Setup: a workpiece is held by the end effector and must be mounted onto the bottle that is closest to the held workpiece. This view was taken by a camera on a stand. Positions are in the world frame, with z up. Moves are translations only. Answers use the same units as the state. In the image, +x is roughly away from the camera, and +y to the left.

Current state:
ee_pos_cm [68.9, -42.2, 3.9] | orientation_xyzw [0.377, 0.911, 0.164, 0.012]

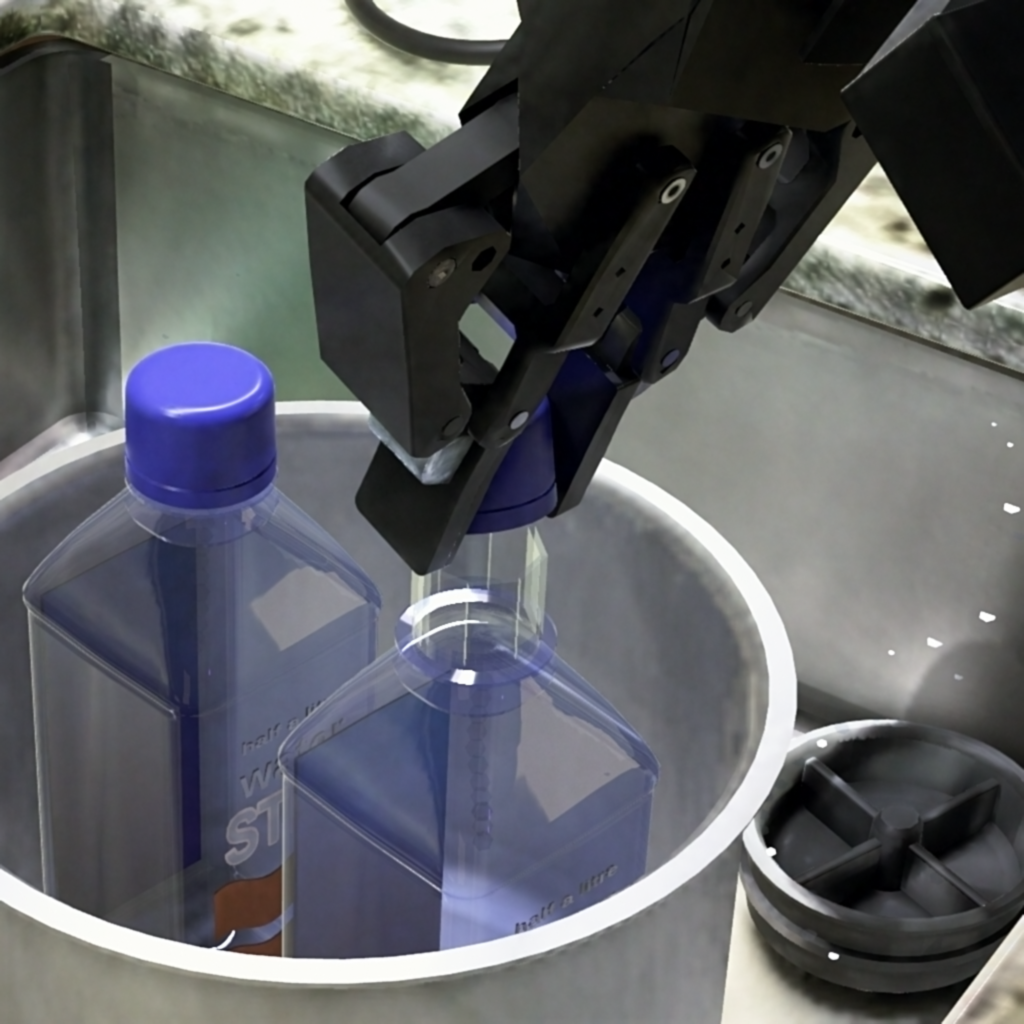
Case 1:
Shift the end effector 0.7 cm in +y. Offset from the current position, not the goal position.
[0.0, 0.7, 0.0]

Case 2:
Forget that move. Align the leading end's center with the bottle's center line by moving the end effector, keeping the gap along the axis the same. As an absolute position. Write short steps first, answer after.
Now at [68.9, -42.2, 3.9]
Move by [-0.5, -0.1, 0.0]
x: 68.9 - 0.5 = 68.4
y: -42.2 - 0.1 = -42.3
z: 3.9 + 0.0 = 3.9
=> [68.4, -42.3, 3.9]
